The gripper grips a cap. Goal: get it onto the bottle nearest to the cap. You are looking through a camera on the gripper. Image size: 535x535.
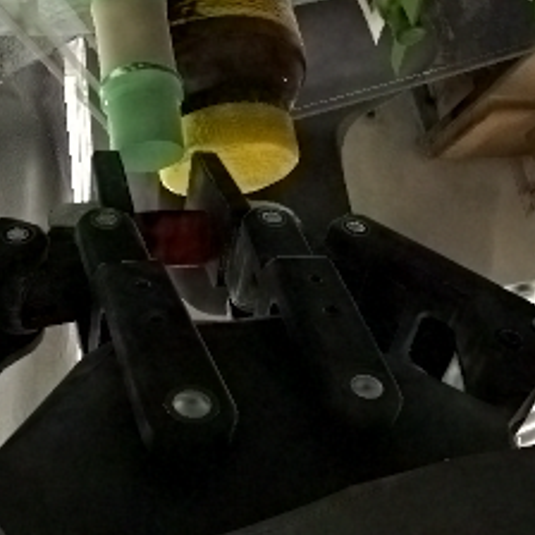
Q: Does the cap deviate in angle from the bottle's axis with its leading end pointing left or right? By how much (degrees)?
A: 4° right
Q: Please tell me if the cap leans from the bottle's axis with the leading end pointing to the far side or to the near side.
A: near side
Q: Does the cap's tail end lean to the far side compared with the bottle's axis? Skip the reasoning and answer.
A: yes
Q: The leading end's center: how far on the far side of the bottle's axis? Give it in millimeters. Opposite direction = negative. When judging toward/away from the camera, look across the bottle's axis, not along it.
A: -15.1
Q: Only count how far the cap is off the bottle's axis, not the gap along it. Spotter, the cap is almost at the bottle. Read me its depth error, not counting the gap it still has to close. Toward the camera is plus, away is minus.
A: +15.1 mm
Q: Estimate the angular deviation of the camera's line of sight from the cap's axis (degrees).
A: 85
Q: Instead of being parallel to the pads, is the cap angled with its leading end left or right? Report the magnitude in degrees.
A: 1° left
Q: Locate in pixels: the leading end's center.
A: (162, 214)
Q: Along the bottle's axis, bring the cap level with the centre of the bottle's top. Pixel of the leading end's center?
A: (152, 133)
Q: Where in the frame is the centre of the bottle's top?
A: (148, 157)
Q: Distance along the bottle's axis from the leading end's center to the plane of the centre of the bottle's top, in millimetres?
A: 23.5 mm
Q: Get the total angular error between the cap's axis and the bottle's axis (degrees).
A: 15
